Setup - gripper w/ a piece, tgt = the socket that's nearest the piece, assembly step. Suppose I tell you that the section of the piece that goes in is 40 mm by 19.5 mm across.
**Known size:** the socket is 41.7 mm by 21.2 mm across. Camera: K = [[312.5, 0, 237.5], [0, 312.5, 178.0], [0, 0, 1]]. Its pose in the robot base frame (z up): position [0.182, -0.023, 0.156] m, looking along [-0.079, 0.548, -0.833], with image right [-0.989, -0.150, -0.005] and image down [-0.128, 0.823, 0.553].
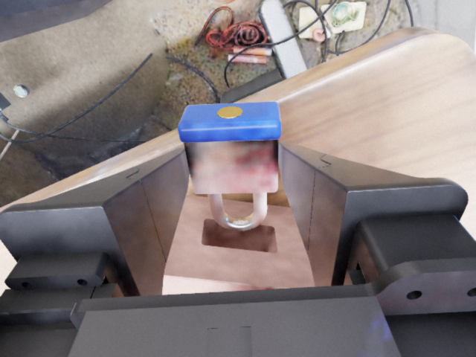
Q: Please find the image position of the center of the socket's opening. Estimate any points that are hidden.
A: [239, 235]

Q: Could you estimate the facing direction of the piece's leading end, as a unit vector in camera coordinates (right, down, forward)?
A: [0.07, 0.79, 0.61]

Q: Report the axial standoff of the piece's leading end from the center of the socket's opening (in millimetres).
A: 4.0 mm

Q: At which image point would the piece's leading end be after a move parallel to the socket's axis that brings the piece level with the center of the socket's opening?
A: [239, 234]

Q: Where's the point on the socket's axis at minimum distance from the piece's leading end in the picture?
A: [240, 229]

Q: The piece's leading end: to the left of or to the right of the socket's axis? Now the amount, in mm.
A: left, 0.3 mm

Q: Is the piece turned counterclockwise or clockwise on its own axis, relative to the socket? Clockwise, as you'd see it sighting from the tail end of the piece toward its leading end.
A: clockwise

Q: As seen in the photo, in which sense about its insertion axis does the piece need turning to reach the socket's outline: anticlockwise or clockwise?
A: anticlockwise

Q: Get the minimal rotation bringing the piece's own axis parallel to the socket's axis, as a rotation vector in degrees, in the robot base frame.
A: [4, 0, -12]

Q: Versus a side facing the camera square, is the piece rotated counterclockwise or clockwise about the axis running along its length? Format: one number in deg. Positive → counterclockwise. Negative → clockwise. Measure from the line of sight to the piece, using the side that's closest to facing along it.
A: -6.1

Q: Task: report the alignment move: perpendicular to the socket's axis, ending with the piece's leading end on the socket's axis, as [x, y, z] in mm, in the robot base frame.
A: [-0.2, 0.0, 0.6]

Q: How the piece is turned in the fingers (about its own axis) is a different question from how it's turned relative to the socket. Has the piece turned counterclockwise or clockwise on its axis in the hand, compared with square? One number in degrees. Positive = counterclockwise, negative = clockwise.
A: -3.6

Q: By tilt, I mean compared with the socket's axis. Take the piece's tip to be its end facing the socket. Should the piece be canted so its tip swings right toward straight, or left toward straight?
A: Left

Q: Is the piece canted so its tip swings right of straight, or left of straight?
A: Right

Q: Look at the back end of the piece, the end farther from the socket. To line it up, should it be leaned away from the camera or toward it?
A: Away

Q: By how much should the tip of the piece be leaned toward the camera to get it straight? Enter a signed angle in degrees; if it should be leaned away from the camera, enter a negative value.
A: 5.7°
